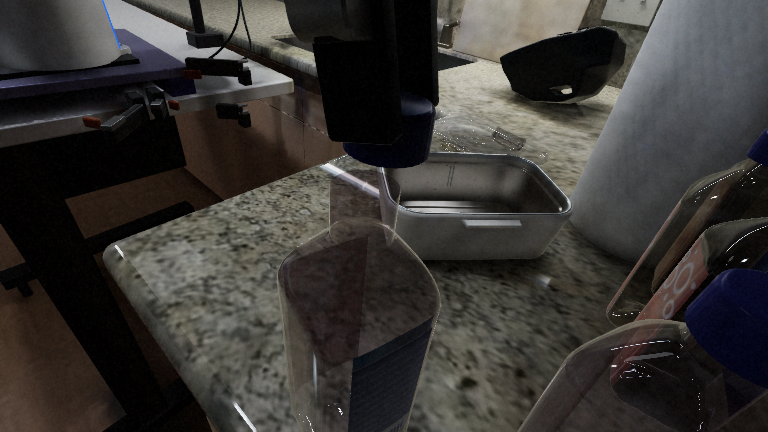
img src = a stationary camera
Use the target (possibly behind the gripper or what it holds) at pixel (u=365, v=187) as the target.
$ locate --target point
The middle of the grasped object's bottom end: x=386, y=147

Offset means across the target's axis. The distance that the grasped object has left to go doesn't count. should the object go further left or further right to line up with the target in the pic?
further left
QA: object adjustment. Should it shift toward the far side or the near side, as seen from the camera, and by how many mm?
Near side, 7.5 mm
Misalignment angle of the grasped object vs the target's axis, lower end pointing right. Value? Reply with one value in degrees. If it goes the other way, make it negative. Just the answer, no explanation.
-1
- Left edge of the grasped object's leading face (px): x=342, y=142
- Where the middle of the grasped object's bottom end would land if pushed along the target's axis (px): x=382, y=178
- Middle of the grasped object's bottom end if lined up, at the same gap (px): x=367, y=155
